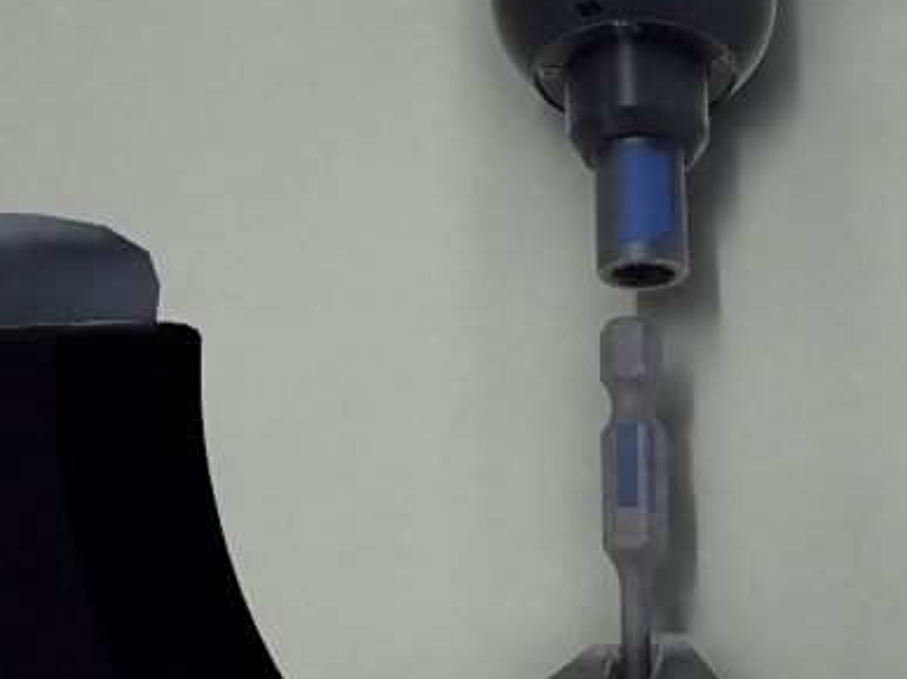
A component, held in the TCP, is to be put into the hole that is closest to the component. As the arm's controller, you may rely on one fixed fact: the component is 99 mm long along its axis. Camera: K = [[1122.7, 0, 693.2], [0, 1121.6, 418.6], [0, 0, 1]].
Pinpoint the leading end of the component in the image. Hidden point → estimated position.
(630, 322)
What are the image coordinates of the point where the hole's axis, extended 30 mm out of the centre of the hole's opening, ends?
(651, 541)
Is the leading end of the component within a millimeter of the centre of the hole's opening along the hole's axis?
No
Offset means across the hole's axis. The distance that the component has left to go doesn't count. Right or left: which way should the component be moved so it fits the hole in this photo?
right
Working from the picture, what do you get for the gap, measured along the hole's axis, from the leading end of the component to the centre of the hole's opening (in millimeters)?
4.9
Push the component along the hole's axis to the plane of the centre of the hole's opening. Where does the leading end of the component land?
(629, 281)
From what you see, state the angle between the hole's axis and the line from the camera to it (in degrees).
70
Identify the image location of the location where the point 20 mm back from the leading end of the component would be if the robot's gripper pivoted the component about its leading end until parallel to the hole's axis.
(635, 497)
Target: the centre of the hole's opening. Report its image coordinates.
(643, 276)
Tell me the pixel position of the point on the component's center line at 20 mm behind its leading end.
(634, 497)
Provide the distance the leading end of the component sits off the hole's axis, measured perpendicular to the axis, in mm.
2.4
